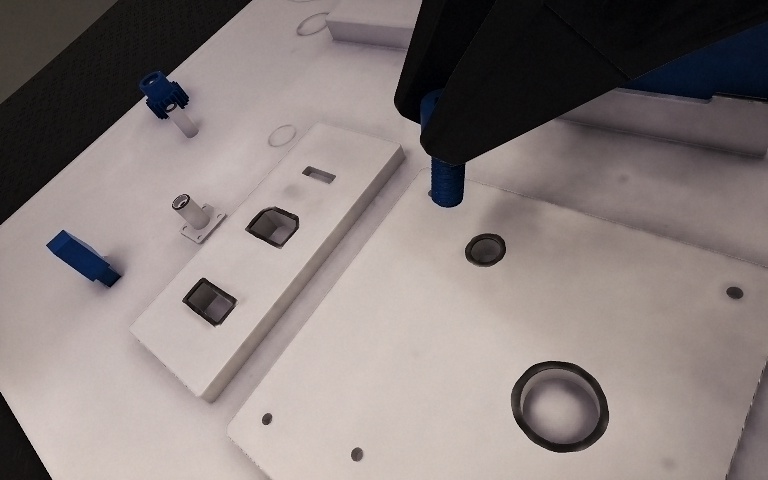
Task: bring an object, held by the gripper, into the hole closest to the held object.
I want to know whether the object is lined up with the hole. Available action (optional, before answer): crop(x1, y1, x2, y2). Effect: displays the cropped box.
crop(360, 120, 560, 320)
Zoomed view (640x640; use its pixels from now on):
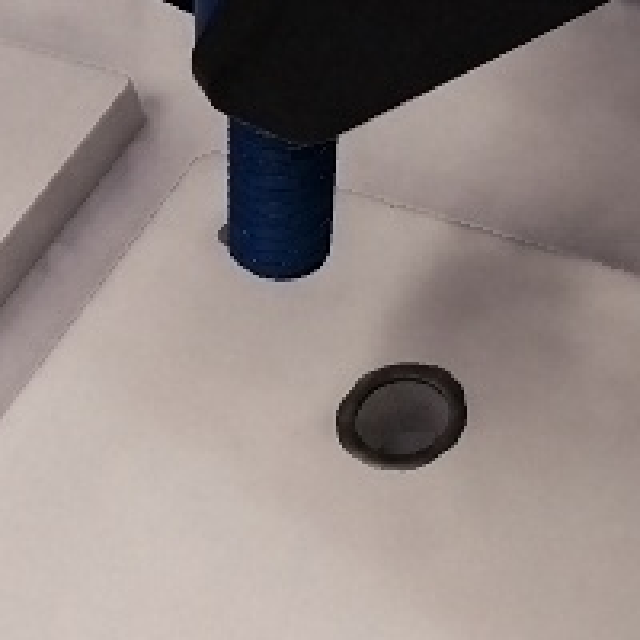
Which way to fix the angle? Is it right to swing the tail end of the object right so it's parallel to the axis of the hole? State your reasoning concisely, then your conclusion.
Lower end at (279, 248)
10 mm back along its center line: (282, 151)
If it were straight, that would be at (251, 164)
The difference has a component of 33.4 px right
At about 13.39 px/mm, that's 33.4 / 13.39 = 2.5 mm
Its tail end leans asin(2.5 / 10) = 14° that way, so its lower end points left
=> No
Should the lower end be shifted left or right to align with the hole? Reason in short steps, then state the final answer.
Lower end at (279, 248), hole at (401, 415)
Gap along the axis ≈ 30.2 mm
Pushed straight in, it lands at (344, 447)
Its miss has a component of 63.6 px left
Scale that way ≈ 10.55 px/mm
Offset = 63.6 / 10.55 = 6.0 mm
=> Right
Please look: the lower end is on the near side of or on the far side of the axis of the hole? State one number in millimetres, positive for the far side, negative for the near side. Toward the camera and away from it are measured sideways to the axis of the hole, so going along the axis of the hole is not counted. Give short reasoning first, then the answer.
Lower end at (279, 248), hole at (401, 415)
Gap along the axis ≈ 30.2 mm
Pushed straight in, it lands at (344, 447)
Its miss has a component of 15.2 px to the near side
Scale that way ≈ 8.62 px/mm
Offset = 15.2 / 8.62 = 1.8 mm
=> -1.8
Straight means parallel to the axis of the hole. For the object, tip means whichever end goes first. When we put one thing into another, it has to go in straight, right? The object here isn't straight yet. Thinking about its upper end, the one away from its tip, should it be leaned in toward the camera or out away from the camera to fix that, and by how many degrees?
In toward the camera, 4 degrees.
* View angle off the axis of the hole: 34 degrees
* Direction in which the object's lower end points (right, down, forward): [0.08, 0.67, 0.74]
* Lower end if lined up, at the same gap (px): (346, 210)
